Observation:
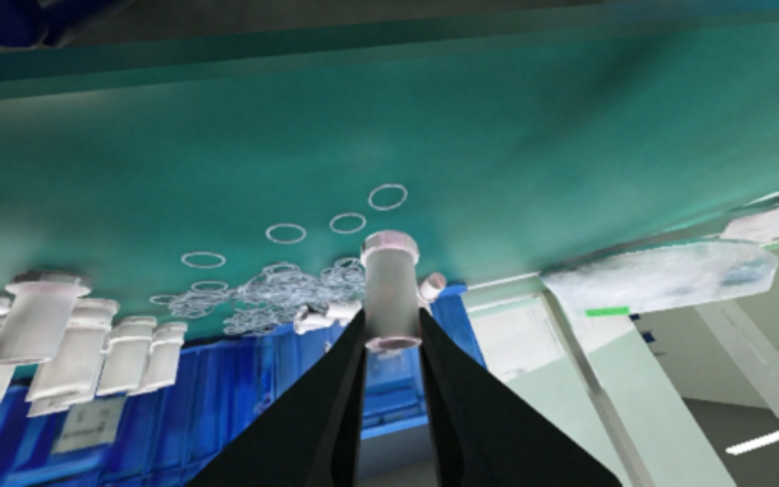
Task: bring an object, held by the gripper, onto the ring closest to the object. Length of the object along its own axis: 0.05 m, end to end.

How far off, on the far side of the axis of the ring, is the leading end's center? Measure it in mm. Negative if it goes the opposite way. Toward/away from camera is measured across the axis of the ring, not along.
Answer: -3.0
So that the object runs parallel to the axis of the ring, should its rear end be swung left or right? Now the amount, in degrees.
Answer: 9° right
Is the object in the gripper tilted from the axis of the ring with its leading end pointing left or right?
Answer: right
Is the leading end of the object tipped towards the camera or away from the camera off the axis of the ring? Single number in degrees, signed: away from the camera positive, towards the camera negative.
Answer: 10
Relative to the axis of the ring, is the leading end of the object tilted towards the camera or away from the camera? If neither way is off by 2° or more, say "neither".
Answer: away
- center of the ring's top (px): (387, 198)
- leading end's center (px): (388, 244)
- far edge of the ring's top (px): (390, 209)
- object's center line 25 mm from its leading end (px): (390, 287)
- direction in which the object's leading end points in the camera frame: [-0.04, -0.83, 0.56]
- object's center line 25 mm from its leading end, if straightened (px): (399, 289)
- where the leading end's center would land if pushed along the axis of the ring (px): (377, 197)
